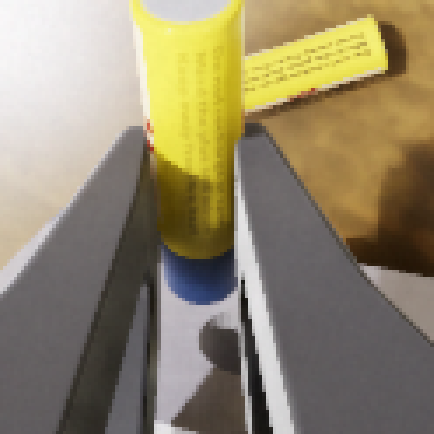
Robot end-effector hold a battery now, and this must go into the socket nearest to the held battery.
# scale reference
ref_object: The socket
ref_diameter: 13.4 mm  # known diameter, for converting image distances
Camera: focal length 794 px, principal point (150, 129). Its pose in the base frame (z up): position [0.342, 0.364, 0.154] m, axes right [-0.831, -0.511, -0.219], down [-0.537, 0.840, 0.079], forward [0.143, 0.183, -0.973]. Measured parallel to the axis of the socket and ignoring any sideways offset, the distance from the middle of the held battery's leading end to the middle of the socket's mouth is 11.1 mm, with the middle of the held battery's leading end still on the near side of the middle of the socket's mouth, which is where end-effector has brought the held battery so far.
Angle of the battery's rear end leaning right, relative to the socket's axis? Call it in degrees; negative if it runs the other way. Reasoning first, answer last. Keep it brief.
Leading end at (203, 276)
30 mm back along its center line: (193, 108)
If it were straight, that would be at (194, 57)
The difference has a component of 0.0 px right
At about 9.35 px/mm, that's 0.0 / 9.35 = 0.0 mm
Its rear end leans asin(0.0 / 30) = 0° that way
Answer: 0

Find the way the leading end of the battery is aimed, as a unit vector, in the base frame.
[-0.34, 0.68, -0.65]

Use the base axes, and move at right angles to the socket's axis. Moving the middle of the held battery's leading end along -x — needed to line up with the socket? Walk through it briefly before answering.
Move right ≈ 5.6 mm, along [-0.83, -0.55, -0.13]
Move farther from the camera ≈ 0.7 mm, along [0.31, -0.24, -0.92]
x: 5.6 × -0.83 + 0.7 × 0.31 = -4.4 mm
Answer: yes

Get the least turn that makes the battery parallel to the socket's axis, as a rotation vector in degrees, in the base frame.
[16, 11, 3]

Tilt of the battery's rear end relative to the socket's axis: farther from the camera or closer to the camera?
closer

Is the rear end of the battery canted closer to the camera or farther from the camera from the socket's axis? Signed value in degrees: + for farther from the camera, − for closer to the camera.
-19

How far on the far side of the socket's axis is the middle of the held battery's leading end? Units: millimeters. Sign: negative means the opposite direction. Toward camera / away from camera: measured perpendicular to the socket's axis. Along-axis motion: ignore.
-0.7

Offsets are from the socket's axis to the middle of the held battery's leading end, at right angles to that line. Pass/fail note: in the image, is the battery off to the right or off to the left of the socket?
Off to the left

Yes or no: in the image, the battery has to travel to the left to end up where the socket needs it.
No
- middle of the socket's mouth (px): (248, 339)
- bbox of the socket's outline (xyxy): [198, 307, 298, 375]
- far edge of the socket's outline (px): (246, 307)
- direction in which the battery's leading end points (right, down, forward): [0.08, 0.70, 0.71]
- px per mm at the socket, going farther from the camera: 5.0
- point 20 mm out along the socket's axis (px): (246, 213)
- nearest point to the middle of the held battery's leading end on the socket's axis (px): (247, 272)
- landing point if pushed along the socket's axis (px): (206, 343)
